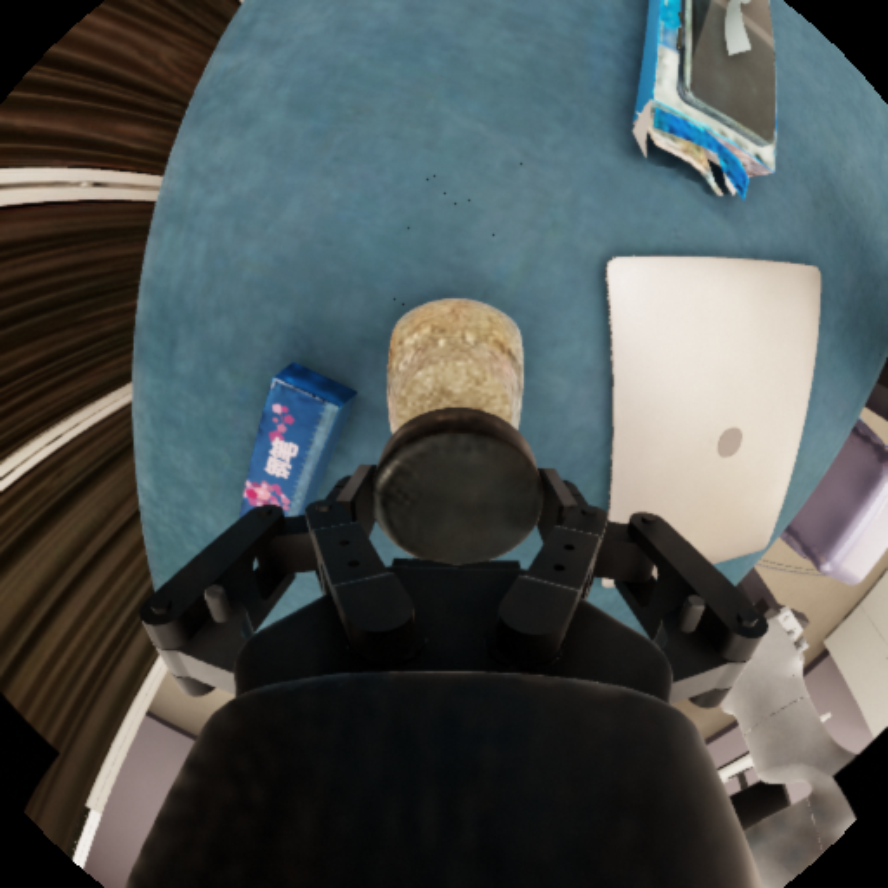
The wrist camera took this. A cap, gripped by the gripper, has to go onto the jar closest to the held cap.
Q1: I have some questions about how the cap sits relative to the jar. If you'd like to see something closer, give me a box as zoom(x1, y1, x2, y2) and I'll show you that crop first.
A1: zoom(360, 300, 640, 580)
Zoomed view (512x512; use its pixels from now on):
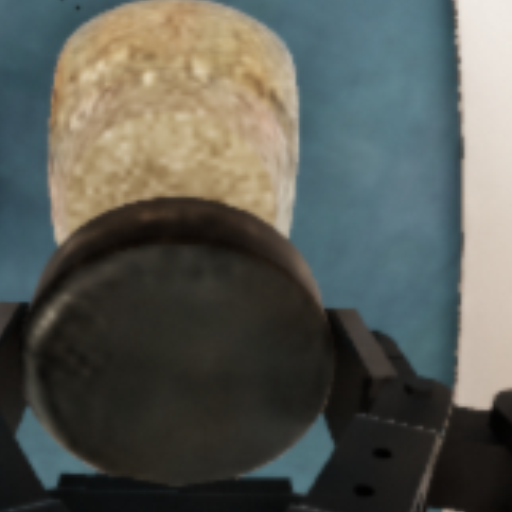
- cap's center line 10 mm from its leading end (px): [176, 356]
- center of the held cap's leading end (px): [176, 328]

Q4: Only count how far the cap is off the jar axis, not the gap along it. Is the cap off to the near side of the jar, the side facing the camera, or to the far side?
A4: far

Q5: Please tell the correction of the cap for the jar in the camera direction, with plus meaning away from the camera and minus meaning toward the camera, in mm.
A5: -13.9 mm
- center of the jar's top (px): [170, 214]
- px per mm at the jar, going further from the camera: 3.6
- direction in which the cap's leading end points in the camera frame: [0.04, -0.50, 0.86]
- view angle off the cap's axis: 35.5°
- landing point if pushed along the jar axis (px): [178, 263]
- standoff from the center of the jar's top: 32.1 mm
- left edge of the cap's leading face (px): [32, 322]
